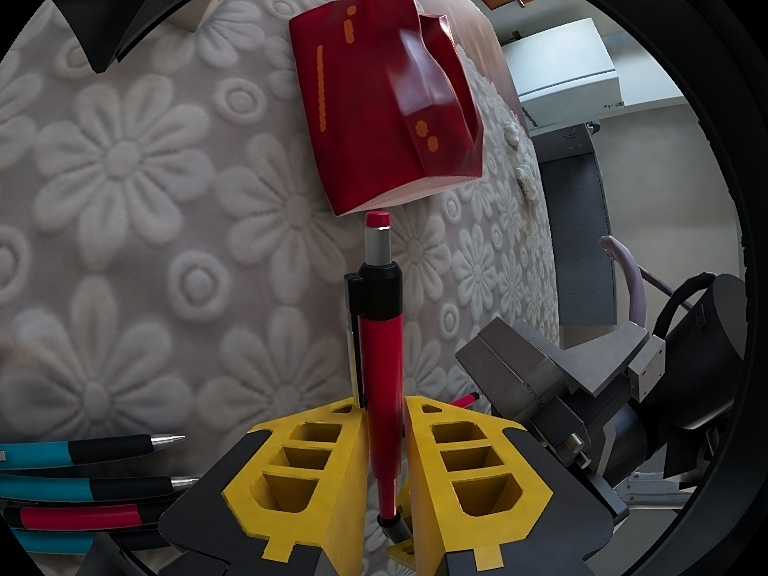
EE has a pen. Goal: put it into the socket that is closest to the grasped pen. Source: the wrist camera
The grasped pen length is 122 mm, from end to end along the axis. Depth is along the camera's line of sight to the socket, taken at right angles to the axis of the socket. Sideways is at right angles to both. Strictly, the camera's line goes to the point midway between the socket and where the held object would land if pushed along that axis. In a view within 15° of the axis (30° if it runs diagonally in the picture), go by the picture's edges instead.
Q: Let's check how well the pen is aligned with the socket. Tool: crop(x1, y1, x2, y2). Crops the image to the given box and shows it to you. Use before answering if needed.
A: crop(330, 440, 430, 540)
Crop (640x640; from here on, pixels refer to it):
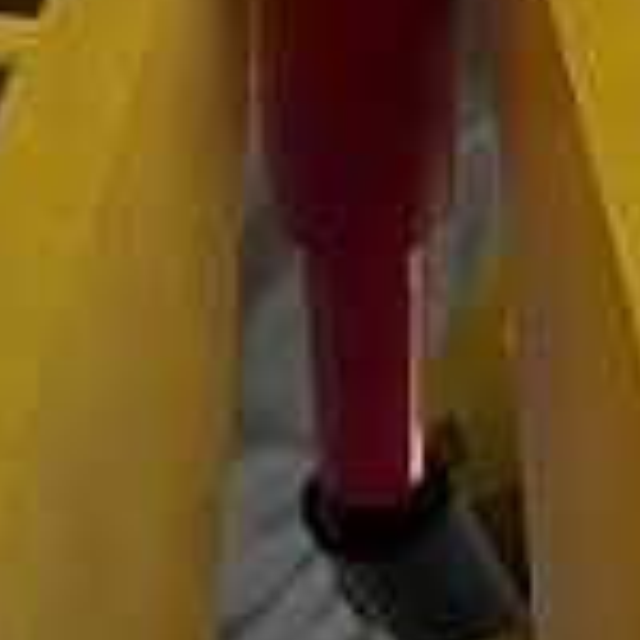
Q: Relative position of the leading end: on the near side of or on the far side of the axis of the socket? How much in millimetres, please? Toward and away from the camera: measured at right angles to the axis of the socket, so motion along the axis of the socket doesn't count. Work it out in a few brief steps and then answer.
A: Leading end at (370, 462), socket at (375, 498)
Gap along the axis ≈ 1.9 mm
Pushed straight in, it lands at (377, 473)
Its miss has a component of 22.1 px to the far side
Scale that way ≈ 11.96 px/mm
Offset = 22.1 / 11.96 = 1.8 mm
Final answer: 1.8 mm to the far side
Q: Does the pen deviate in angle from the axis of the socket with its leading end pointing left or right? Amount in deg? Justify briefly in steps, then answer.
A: Leading end at (370, 462)
50 mm back along its center line: (353, 29)
If it were straight, that would be at (129, 52)
The difference has a component of 204.0 px right
At about 19.36 px/mm, that's 204.0 / 19.36 = 10.5 mm
Its back end leans asin(10.5 / 50) = 12° that way, so its leading end points left
Final answer: 12 deg left
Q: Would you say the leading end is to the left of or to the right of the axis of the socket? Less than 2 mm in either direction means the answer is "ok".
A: ok
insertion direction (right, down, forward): [0.25, 0.90, 0.36]
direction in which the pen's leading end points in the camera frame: [0.03, 0.93, 0.36]
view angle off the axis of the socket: 29 deg
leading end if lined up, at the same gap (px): (368, 488)
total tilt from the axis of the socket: 13 deg
